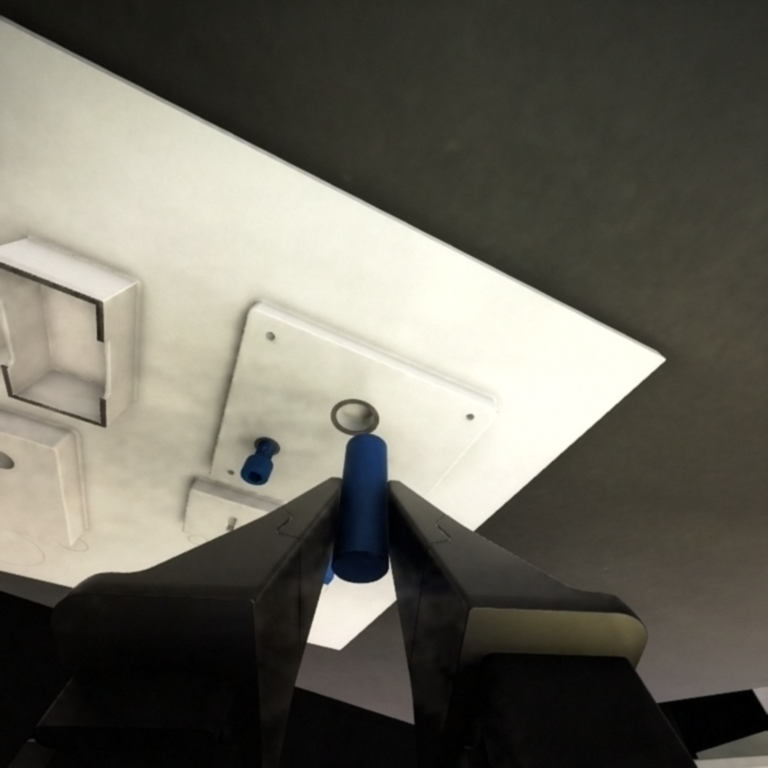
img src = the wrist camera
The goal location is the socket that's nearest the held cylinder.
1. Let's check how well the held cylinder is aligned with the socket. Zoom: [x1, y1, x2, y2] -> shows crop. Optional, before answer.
[190, 330, 510, 650]
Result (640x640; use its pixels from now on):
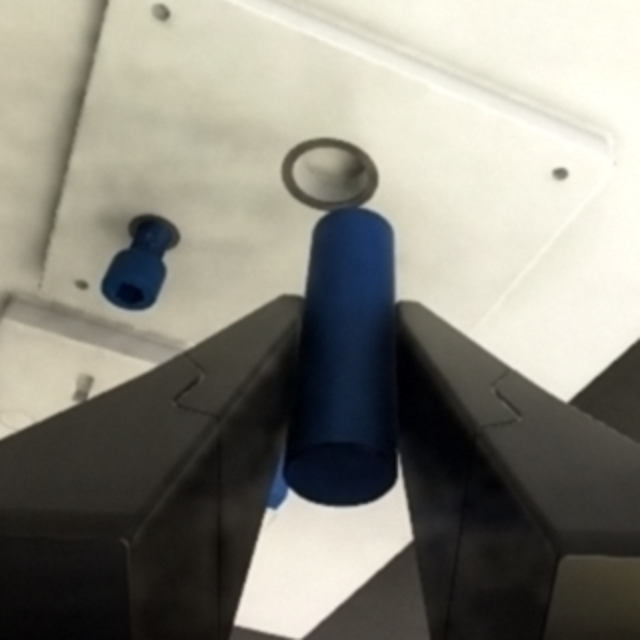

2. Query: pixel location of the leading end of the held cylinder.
x=353, y=236

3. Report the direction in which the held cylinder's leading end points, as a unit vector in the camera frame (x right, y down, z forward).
[0.00, -0.55, 0.84]

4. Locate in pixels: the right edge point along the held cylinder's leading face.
x=394, y=241

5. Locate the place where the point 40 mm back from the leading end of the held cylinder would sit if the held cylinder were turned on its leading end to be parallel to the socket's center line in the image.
x=327, y=426

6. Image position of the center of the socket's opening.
x=329, y=176

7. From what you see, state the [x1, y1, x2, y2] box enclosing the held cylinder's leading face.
[312, 205, 394, 265]

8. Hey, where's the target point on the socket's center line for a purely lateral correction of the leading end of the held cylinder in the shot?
x=316, y=245

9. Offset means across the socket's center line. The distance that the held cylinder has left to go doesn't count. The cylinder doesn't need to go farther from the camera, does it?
Yes, it does.

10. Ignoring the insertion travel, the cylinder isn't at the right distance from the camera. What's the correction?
Move it farther from the camera.

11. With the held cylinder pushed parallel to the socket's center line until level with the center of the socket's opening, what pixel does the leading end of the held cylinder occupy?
x=362, y=167

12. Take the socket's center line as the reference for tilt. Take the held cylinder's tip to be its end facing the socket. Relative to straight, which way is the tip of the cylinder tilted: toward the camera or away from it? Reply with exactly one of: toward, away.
away

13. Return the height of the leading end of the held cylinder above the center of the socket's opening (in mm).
21.1 mm
